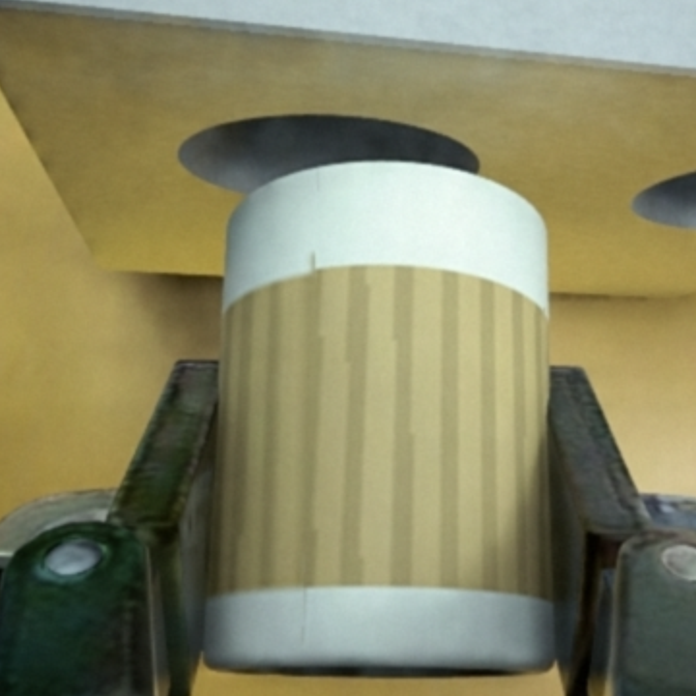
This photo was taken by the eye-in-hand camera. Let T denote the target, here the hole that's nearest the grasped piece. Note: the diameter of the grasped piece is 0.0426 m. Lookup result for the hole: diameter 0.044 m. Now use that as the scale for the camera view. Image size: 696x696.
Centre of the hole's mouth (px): (330, 166)
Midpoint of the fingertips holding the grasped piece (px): (383, 425)
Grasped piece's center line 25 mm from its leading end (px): (383, 423)
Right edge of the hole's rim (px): (478, 171)
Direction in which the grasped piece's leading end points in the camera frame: [0.01, -0.92, 0.39]
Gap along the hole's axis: 0.0139 m
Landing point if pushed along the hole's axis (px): (388, 144)

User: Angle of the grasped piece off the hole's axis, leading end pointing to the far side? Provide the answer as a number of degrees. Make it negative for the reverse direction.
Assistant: 14

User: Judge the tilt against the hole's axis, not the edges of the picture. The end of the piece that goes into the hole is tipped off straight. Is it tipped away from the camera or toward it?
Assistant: away

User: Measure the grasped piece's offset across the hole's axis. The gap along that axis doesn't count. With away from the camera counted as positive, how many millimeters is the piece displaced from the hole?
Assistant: -11.1 mm

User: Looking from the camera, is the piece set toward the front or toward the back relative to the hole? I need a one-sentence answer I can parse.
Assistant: It is set toward the front.
